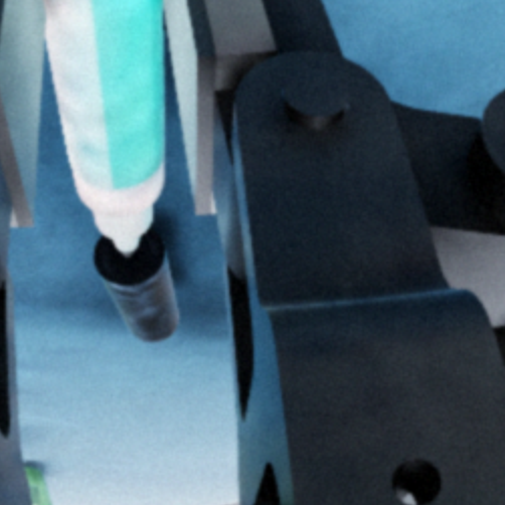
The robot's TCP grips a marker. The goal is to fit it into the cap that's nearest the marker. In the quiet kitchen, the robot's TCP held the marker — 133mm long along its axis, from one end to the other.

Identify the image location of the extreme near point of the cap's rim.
(137, 276)
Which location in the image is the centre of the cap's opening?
(128, 253)
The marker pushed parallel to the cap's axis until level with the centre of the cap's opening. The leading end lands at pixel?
(131, 262)
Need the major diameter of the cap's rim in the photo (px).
55
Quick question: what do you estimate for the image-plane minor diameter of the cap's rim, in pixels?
48
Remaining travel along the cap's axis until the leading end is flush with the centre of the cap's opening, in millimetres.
4.6 mm
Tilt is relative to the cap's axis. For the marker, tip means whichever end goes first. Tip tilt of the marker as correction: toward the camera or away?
As correction, the tip should be tilted 2° toward the camera.
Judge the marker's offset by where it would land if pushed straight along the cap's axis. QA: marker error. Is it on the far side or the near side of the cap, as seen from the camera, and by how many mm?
Near side, 2.3 mm
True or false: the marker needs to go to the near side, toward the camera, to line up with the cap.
False
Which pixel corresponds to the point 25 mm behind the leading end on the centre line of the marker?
(121, 197)
